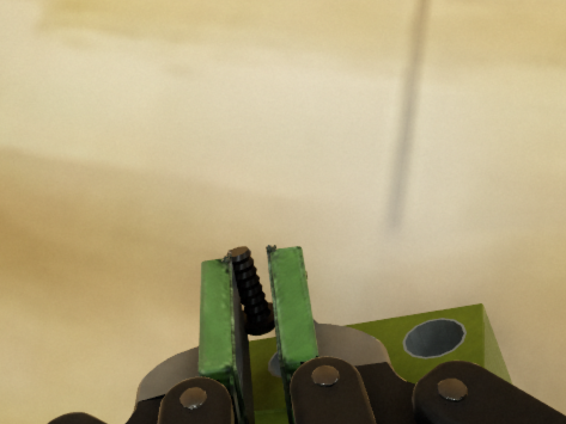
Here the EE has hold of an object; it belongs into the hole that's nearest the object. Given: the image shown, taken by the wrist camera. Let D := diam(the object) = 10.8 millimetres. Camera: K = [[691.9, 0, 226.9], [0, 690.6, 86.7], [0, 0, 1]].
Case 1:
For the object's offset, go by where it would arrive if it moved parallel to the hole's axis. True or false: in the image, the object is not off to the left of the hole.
False

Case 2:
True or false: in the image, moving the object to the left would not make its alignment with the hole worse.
False

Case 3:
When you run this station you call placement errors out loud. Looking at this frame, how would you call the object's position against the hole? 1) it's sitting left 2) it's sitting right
1

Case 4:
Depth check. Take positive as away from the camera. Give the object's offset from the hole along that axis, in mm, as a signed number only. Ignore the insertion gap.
-2.7

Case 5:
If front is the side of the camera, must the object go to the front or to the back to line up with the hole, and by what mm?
To the back, 2.7 mm.

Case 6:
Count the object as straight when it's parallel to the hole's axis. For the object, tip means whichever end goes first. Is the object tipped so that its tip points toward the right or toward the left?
Its tip points toward the left.
